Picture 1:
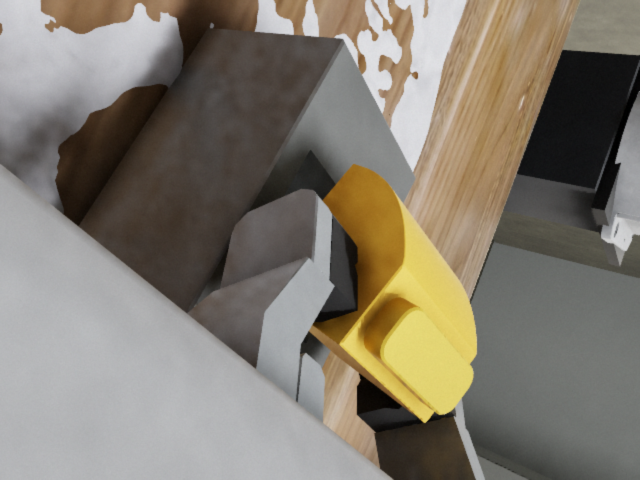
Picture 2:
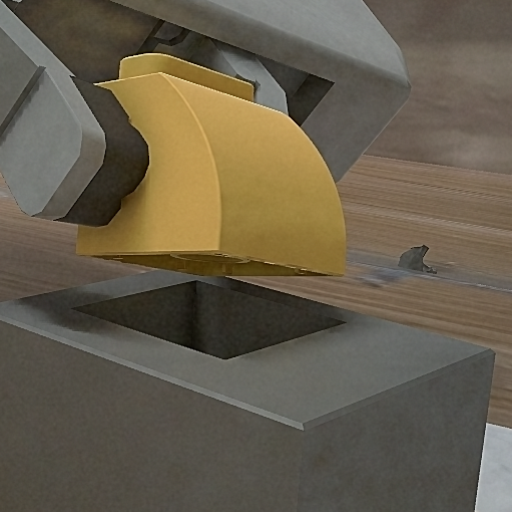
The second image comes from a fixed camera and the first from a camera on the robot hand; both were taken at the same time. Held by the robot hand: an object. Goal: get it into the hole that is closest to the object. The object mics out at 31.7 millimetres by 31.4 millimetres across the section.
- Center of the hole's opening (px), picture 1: (308,253)
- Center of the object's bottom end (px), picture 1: (344,265)
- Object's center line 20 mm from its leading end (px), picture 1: (407,299)
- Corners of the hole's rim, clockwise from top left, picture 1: (310,149), (366,225), (306,343), (232,288)
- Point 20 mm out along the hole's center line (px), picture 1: (385,278)
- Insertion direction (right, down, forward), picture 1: [-0.79, -0.25, 0.55]
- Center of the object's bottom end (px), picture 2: (209,265)
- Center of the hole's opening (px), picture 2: (209,315)
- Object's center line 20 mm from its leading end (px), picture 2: (218,146)
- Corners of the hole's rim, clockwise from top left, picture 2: (69,308), (196,280), (347,322), (225,360)
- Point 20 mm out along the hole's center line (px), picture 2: (218,198)
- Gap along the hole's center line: 8.9 mm
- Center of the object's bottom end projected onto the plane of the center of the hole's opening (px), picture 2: (205,317)
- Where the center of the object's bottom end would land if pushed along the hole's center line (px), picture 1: (312,254)

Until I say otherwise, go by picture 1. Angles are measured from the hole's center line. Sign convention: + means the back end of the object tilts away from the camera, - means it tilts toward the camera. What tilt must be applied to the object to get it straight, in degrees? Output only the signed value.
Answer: +17.4

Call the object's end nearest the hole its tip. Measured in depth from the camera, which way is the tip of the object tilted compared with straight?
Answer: Away from the camera

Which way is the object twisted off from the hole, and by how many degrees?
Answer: Clockwise, 4.1°

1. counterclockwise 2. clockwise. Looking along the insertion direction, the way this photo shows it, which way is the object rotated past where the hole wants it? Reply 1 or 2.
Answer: 2

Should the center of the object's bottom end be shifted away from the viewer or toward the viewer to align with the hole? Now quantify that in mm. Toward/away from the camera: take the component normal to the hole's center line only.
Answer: 1.7 mm toward

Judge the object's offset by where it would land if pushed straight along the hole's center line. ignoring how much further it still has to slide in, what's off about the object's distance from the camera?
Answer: it's too far

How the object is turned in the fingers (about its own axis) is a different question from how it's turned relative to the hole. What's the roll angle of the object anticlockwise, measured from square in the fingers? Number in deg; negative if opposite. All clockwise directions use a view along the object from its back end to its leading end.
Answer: +1.4

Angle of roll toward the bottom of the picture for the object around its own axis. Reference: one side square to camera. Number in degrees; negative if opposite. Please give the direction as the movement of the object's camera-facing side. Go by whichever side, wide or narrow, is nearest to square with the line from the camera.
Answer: -13.9

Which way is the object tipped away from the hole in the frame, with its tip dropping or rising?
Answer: rising

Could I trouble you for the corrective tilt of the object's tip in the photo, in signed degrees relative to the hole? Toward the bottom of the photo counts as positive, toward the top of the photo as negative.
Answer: +7.0°
